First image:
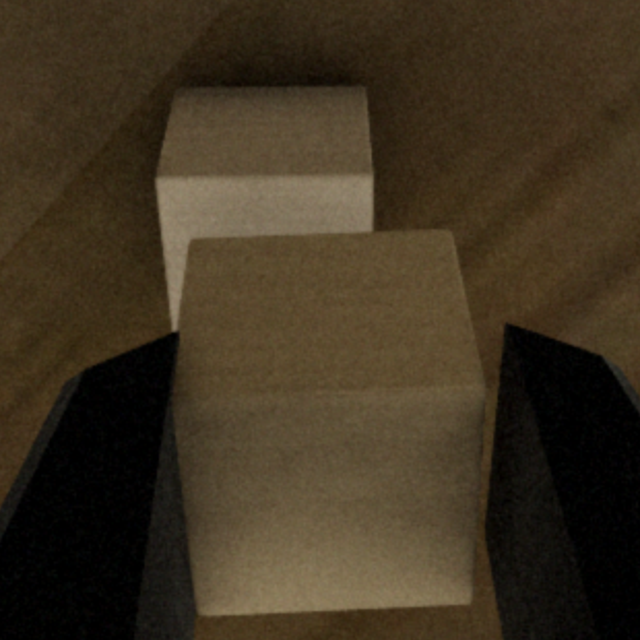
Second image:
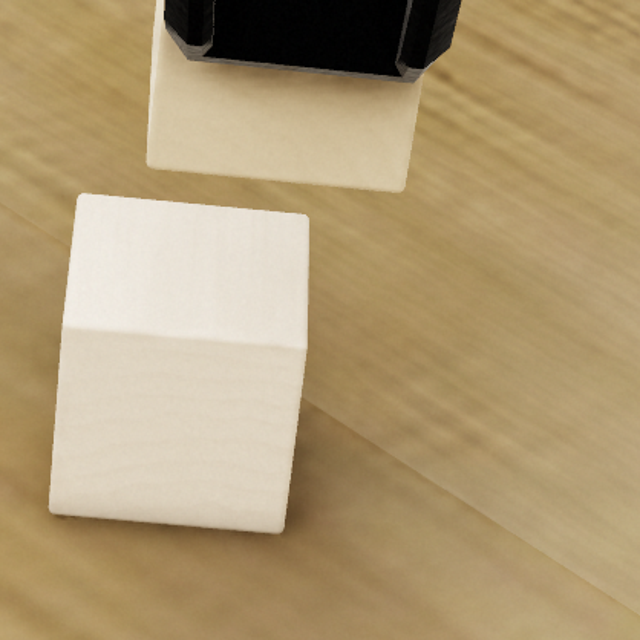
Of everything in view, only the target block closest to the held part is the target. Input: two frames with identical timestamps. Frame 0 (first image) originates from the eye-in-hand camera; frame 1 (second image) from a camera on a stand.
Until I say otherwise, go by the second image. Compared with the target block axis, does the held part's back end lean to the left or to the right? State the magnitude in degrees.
Right, 0.9°
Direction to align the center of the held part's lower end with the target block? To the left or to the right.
Left
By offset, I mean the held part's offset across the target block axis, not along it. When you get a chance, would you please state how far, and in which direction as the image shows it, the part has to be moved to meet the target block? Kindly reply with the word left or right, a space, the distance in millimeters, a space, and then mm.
left 7.8 mm
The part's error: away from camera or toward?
Toward the camera.
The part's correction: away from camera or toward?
Away from the camera.
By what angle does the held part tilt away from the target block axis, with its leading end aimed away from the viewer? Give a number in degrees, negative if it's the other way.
0.9
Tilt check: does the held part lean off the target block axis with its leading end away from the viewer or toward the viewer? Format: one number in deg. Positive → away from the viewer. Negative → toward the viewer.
0.9
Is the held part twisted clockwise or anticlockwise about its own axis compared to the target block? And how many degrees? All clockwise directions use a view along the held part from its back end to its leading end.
Anticlockwise, 1.1°
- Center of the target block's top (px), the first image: (268, 268)
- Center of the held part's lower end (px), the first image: (324, 338)
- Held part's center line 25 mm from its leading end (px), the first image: (330, 490)
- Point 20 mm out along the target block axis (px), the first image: (263, 359)
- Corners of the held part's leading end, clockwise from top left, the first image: (187, 235), (451, 225), (444, 427), (211, 437)
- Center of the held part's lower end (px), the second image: (275, 114)
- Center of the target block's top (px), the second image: (190, 265)
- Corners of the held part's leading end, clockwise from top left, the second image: (152, 36), (396, 61), (404, 196), (145, 170)
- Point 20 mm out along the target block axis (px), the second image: (204, 119)
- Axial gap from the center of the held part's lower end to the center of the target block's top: 26.0 mm
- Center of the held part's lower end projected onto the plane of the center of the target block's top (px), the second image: (252, 307)
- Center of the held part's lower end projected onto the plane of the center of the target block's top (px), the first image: (323, 219)
